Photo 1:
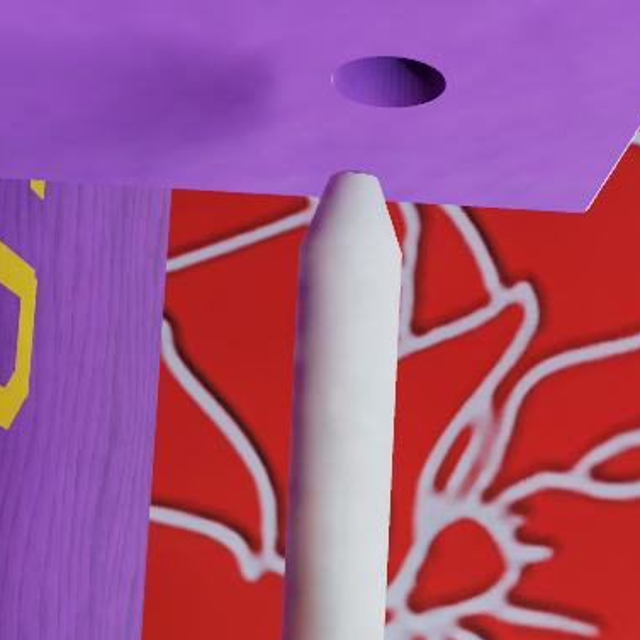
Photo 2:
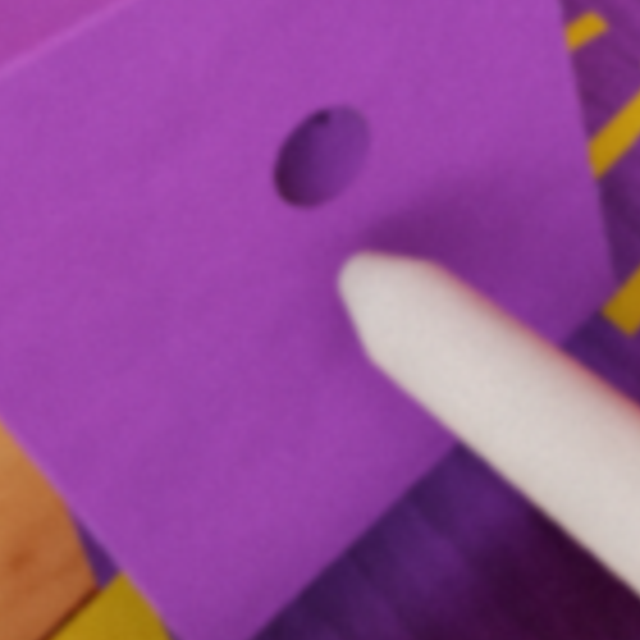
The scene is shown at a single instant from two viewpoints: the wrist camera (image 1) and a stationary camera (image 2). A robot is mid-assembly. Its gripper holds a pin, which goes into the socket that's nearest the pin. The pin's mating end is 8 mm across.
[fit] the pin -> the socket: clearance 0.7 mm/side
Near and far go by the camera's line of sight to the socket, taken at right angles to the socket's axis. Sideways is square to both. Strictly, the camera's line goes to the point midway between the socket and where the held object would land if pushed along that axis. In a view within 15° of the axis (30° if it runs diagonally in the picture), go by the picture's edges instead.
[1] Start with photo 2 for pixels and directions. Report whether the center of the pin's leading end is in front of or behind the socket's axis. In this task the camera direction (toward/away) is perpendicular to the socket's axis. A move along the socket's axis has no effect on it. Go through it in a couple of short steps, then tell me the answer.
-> Photo 2: leading end at [355, 272], socket at [324, 157]
Photo 1: leading end at [354, 175], socket at [388, 83]
Let g be the gap along the axis, d the offset away from photo 2's camera, and s the offset to the right in photo 2
s ≈ -4.5 mm
In photo 2 it looks 7.6 mm out along the axis: 0.71 g + 0.7 d + 0.03 s = 7.6
In photo 1 it looks -2.3 mm across the axis (right is positive): -0.97 d + 0.23 s = -2.3
Solving: g = 9.6 mm, d = 1.3 mm
So: Behind

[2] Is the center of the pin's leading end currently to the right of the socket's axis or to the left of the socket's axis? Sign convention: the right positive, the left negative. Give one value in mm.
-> -4.5

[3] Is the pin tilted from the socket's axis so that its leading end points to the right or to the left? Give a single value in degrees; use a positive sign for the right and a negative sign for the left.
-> -7

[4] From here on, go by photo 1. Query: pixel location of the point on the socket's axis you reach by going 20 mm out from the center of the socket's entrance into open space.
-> [377, 321]

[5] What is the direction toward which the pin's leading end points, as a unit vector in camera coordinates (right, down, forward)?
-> [0.05, -1.00, -0.01]

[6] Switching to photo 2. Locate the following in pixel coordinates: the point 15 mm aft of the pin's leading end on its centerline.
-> [502, 387]

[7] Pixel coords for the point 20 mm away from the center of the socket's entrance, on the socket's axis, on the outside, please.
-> [476, 301]

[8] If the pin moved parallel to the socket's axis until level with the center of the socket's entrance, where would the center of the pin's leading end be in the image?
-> [293, 206]

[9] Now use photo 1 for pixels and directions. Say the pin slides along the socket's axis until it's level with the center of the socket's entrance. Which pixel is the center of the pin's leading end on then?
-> [359, 58]

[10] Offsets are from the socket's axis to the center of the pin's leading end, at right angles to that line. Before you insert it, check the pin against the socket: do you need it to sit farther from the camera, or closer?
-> Farther

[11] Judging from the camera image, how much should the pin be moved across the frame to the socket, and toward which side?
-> 2.4 mm toward the right

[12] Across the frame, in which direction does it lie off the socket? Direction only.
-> left
